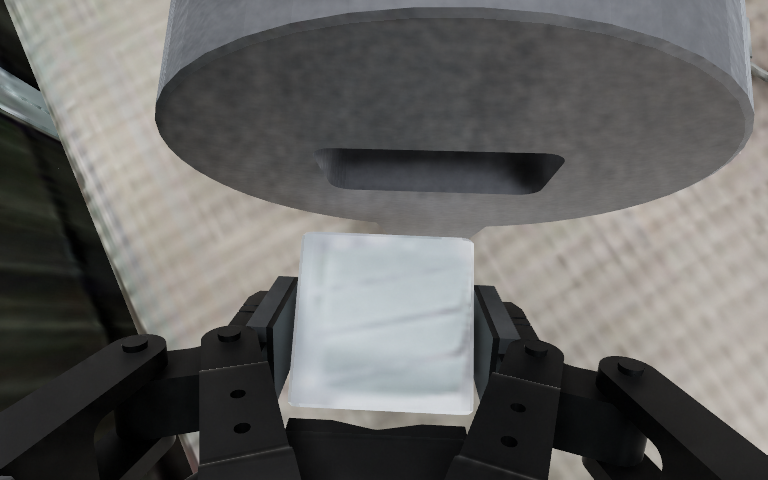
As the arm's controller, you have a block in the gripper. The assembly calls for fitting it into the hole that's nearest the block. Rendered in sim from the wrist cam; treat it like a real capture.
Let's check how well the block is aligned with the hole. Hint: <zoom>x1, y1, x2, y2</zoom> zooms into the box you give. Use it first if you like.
<zoom>270, 0, 740, 470</zoom>
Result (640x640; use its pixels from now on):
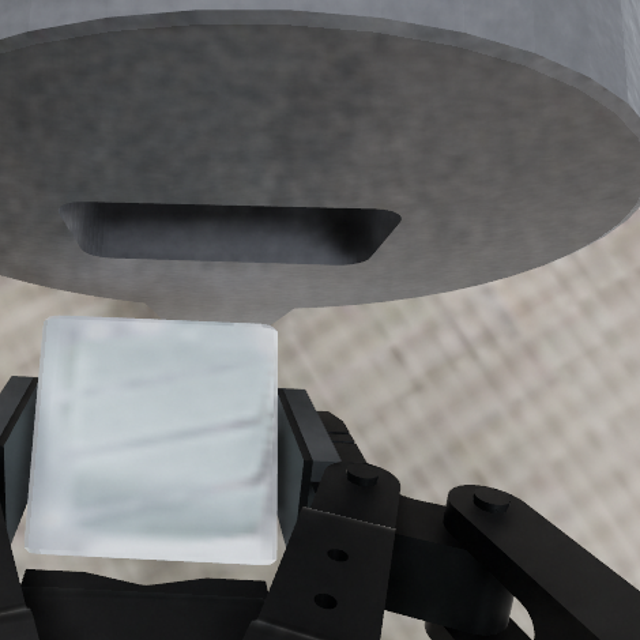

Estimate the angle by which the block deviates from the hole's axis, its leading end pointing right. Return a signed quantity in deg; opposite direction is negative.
-0.6

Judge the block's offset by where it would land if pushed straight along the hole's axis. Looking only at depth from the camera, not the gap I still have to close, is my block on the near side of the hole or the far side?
It's on the far side.

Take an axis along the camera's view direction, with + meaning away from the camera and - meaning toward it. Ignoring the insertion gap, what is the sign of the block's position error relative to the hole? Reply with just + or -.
+
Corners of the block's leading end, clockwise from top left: (40, 312), (281, 322), (262, 348), (58, 339)
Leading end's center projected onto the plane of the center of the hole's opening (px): (163, 282)
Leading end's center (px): (160, 331)

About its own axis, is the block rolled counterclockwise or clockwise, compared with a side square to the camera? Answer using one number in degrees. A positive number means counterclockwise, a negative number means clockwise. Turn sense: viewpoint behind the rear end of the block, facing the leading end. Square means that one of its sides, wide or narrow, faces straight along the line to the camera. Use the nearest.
+0.6

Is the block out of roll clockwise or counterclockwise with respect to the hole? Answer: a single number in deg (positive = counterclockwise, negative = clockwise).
-3.7

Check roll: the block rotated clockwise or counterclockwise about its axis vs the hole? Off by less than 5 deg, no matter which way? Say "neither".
neither
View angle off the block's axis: 77.2 deg
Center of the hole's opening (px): (224, 237)

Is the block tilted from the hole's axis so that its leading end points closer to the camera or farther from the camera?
Farther
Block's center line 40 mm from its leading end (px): (152, 507)
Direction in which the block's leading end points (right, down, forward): [0.05, -0.97, 0.23]
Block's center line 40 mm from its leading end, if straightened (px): (151, 507)
